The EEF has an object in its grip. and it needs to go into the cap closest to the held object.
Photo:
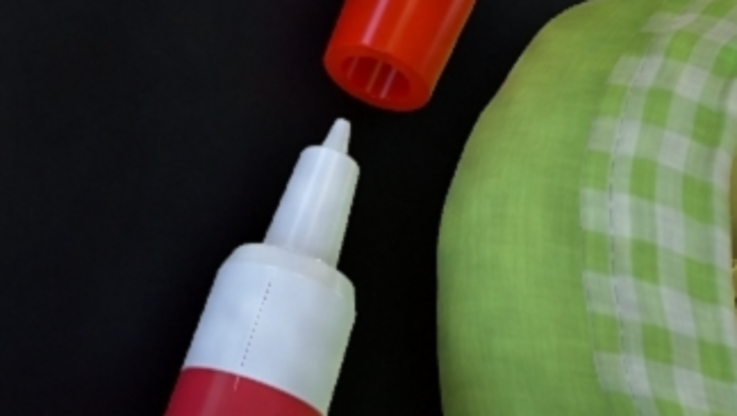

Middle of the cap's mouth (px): (375, 78)
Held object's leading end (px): (343, 121)
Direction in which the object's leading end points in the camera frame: [0.29, -0.80, 0.52]
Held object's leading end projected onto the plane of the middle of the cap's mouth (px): (366, 69)
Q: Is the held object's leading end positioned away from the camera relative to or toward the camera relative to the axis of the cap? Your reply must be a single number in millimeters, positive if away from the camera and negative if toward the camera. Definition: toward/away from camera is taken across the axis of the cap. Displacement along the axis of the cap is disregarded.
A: -1.6
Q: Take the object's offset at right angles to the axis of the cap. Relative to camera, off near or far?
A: Near
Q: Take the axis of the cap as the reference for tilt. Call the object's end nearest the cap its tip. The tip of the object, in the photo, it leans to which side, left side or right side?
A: left
